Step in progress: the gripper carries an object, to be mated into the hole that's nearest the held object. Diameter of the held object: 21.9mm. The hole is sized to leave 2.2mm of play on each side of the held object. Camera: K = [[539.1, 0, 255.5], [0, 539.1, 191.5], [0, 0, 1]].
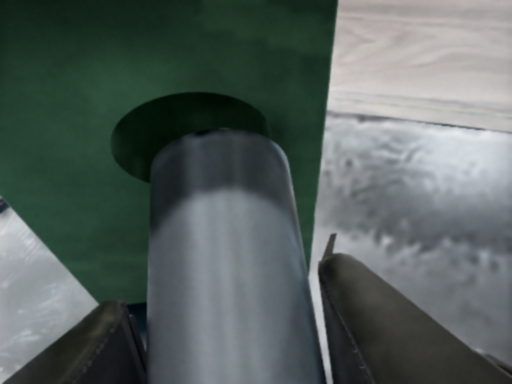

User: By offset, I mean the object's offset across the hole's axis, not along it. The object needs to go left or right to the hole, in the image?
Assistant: Left
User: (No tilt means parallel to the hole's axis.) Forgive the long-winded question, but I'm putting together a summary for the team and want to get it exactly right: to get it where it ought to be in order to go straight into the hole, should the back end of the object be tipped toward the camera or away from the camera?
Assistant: Away
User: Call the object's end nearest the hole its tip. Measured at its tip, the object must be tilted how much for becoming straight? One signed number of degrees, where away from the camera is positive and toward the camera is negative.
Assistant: -6°
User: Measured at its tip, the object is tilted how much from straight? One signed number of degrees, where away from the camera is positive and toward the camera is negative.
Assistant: +6°
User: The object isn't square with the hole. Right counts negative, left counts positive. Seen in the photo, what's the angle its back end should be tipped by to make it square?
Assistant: -2°
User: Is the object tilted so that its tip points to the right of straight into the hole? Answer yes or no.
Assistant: yes
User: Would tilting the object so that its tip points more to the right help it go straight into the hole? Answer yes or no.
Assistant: no
